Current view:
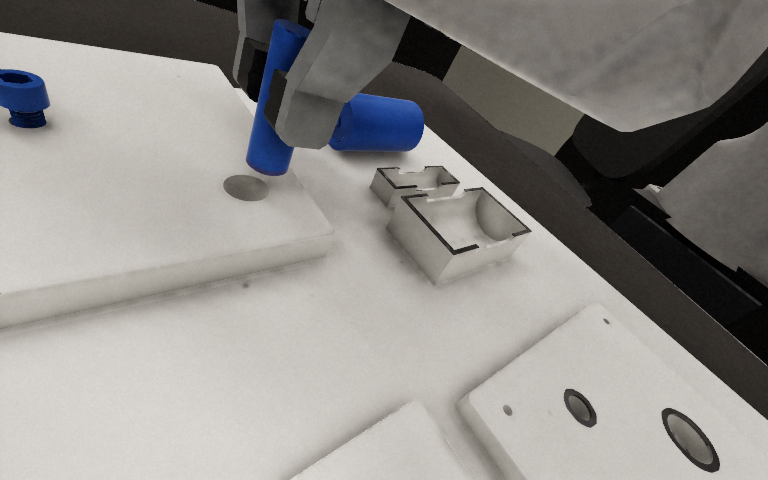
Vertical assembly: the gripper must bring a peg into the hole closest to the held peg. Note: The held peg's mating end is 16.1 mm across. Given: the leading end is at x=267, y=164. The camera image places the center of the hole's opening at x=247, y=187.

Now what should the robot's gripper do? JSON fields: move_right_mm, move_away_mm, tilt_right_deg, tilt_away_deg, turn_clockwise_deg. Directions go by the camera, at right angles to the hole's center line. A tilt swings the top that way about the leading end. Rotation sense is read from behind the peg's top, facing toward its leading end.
{"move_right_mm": -5.9, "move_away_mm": -6.2, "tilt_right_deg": -3, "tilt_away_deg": -2, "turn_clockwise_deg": 0}

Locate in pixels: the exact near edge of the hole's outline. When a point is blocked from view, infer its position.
x=244, y=200

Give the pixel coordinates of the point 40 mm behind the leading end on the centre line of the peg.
x=291, y=62

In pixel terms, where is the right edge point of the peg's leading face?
x=287, y=170

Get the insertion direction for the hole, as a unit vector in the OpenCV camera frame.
[-0.35, 0.71, 0.61]

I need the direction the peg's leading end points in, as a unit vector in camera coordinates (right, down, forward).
[-0.40, 0.72, 0.56]

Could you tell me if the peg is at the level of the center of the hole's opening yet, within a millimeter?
No

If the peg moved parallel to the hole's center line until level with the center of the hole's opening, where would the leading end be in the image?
x=264, y=181

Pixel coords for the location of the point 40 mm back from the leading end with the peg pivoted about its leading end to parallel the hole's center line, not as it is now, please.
x=284, y=60
